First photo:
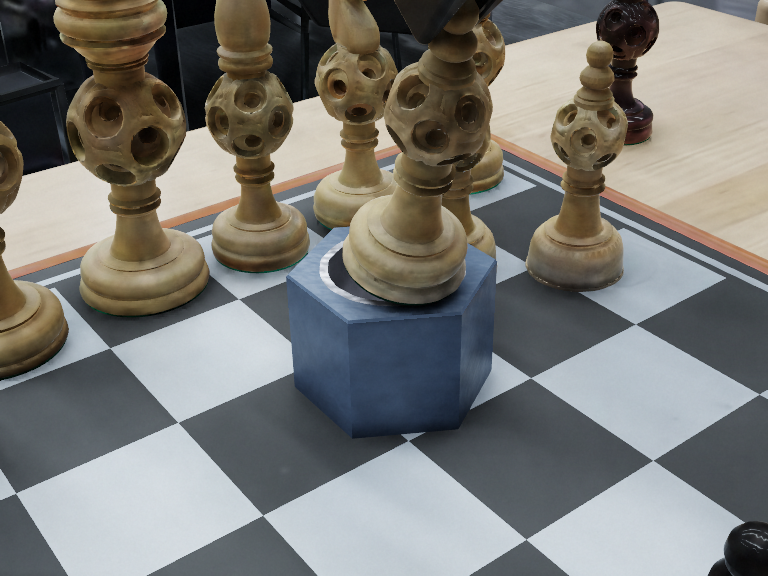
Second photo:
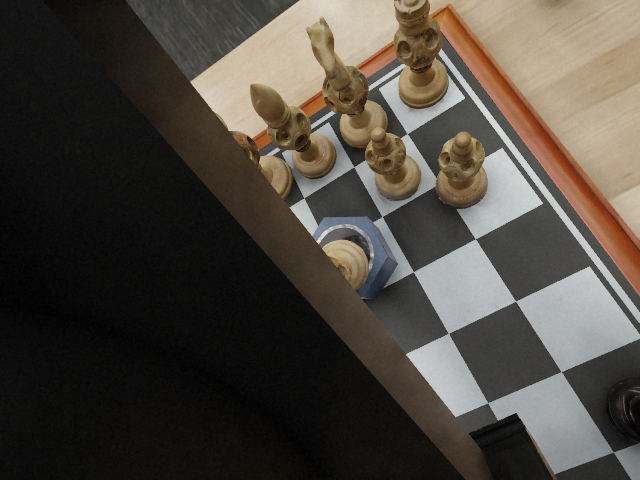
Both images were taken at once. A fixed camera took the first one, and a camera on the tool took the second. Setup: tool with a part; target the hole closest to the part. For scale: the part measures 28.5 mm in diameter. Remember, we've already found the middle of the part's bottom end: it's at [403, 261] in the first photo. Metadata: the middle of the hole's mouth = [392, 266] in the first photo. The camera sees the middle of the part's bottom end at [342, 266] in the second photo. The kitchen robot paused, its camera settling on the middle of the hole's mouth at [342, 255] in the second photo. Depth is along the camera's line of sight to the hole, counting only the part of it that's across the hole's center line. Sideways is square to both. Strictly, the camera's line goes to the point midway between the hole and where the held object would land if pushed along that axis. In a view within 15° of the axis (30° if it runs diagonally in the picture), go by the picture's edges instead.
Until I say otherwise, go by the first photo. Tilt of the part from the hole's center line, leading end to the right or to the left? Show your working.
Leading end at [403, 261]
50 mm back along its center line: [442, 75]
If it were straight, that would be at [402, 47]
The difference has a component of 38.8 px to the right
At about 5.06 px/mm, that's 38.8 / 5.06 = 7.7 mm
Its back end leans asin(7.7 / 50) = 9° that way, so its leading end points to the left
Answer: Left

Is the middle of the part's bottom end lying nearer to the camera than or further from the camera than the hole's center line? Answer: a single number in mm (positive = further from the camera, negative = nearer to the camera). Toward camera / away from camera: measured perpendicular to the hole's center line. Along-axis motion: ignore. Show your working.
The first photo: leading end at [403, 261], hole at [392, 266]
The second photo: leading end at [342, 266], hole at [342, 255]
Let g be the gap along the axis, d the offset away from the first photo's camera, and s the offset to the right in the first photo
s ≈ 2.6 mm
In the first photo it looks 1.1 mm out along the axis: 0.86 g + 0.51 d = 1.1
In the second photo it looks 5.4 mm across the axis (down is positive): -0.96 d - 0.29 s = 5.4
Solving: g = 5.1 mm, d = -6.4 mm
Answer: -6.4

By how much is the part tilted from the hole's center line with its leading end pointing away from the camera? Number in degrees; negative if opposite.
+13

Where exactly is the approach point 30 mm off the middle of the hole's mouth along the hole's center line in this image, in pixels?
[391, 149]

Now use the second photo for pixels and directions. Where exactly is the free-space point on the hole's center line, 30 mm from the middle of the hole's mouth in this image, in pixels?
[324, 246]

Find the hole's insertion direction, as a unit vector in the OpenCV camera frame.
[0.34, 0.18, 0.92]

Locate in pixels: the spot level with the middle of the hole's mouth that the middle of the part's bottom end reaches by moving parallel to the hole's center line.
[345, 267]

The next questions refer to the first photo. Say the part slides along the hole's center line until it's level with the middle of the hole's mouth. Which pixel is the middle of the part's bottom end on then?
[403, 280]
